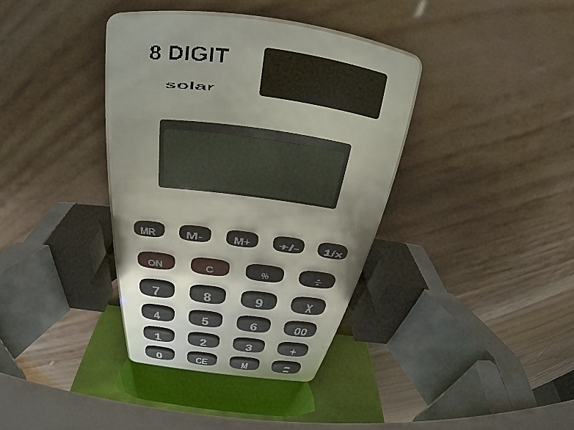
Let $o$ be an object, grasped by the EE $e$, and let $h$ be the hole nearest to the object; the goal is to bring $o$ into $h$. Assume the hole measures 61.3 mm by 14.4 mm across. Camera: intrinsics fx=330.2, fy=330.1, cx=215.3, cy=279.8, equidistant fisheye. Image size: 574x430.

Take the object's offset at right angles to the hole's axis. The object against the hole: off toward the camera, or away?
away
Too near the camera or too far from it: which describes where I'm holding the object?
Too far from it.
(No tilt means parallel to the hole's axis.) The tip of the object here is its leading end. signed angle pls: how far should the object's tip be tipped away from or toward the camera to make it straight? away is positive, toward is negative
+5°
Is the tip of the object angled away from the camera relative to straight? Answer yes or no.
no
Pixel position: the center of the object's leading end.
[219, 367]
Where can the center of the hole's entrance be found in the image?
[216, 388]
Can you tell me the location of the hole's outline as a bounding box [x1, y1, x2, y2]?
[114, 356, 314, 416]
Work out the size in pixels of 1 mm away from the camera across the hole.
2.9
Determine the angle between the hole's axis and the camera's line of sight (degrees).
29°
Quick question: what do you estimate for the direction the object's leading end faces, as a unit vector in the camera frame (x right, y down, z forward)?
[-0.11, 0.79, 0.60]
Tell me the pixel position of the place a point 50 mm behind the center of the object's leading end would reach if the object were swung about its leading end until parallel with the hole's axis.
[246, 222]
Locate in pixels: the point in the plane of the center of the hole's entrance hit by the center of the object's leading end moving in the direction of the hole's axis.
[217, 376]
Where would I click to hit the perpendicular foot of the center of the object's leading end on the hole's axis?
[218, 380]
